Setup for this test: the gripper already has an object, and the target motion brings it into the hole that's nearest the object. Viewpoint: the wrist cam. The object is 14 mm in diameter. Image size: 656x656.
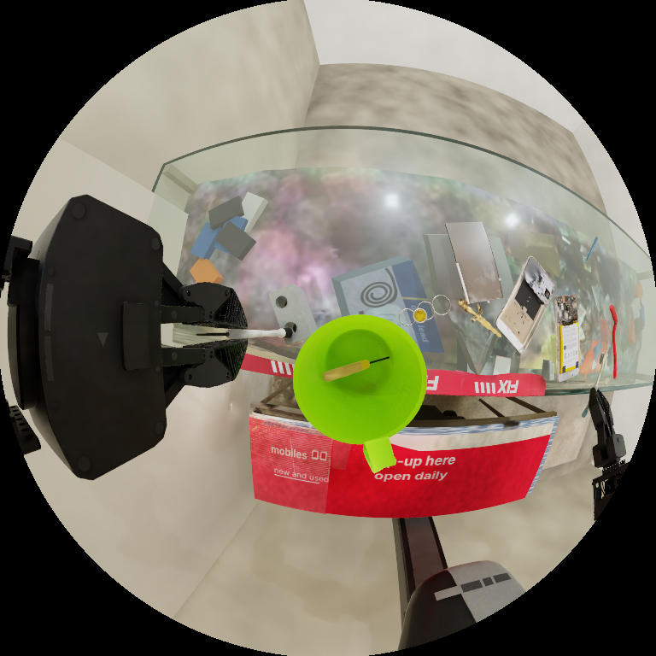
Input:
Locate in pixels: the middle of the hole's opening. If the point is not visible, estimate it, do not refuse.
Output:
(290, 328)

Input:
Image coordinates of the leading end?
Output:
(288, 332)

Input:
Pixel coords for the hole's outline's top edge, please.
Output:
(290, 321)

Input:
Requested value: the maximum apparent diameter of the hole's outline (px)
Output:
13 px

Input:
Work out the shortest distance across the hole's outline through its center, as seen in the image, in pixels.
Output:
12 px

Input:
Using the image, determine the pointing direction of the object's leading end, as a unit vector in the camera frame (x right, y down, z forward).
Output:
[0.39, 0.01, 0.92]

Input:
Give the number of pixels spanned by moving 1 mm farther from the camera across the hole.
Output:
0.8

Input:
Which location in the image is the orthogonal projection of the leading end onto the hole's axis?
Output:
(289, 328)

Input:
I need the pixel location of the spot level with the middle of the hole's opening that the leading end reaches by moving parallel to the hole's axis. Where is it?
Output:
(289, 332)

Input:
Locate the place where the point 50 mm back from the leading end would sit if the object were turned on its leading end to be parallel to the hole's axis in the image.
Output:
(272, 333)

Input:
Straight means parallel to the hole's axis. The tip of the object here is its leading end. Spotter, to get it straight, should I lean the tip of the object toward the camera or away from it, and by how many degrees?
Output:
Away from the camera, 15°

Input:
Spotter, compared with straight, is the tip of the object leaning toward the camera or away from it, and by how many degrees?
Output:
Toward the camera, 15°

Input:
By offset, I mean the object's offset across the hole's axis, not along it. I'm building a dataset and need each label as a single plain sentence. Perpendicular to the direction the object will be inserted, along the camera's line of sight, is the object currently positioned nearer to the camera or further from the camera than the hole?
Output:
It is positioned further from the camera.

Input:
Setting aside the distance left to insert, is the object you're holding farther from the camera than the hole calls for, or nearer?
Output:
Farther
